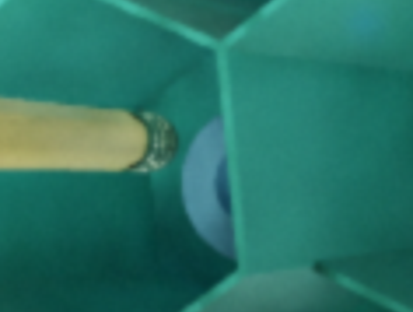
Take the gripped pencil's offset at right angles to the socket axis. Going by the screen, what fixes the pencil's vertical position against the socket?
Bring it lower
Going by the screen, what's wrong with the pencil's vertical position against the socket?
It's high
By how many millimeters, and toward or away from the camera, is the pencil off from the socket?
5 mm toward the camera.
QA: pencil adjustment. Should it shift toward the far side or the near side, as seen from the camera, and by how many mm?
Far side, 5 mm
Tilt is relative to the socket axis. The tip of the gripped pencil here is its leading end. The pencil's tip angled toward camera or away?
away
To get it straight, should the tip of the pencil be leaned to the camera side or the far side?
Lean it 9° to the camera side.
